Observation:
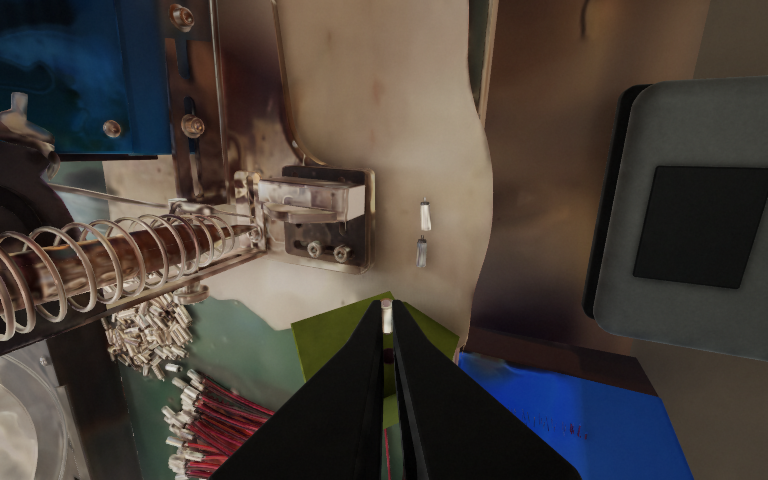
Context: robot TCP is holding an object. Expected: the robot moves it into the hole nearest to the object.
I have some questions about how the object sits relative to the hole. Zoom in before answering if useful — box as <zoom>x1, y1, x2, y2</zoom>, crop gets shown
<zoom>340, 290, 450, 400</zoom>
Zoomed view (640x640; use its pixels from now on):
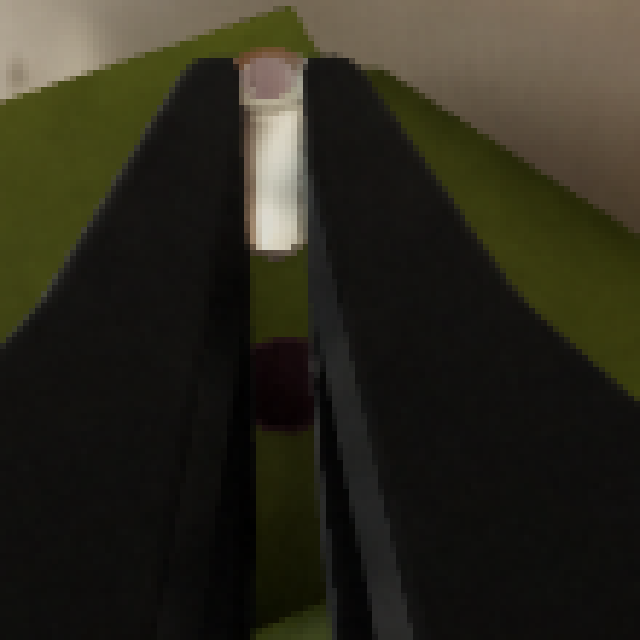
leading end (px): (275, 255)
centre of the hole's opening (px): (285, 384)
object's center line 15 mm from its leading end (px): (268, 97)
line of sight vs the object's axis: 35 deg
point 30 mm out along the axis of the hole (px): (272, 63)
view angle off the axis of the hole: 34 deg
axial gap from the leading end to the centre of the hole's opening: 10.8 mm
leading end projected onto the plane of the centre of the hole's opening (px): (280, 359)
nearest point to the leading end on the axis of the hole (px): (281, 279)
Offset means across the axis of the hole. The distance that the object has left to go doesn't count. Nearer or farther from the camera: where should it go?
nearer
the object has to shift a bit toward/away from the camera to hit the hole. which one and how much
toward, 1.8 mm
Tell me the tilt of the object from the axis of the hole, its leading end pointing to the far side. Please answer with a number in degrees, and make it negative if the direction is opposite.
+2
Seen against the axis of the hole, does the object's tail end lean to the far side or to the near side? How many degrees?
near side, 2 deg
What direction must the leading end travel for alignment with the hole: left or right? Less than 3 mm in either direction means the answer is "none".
none
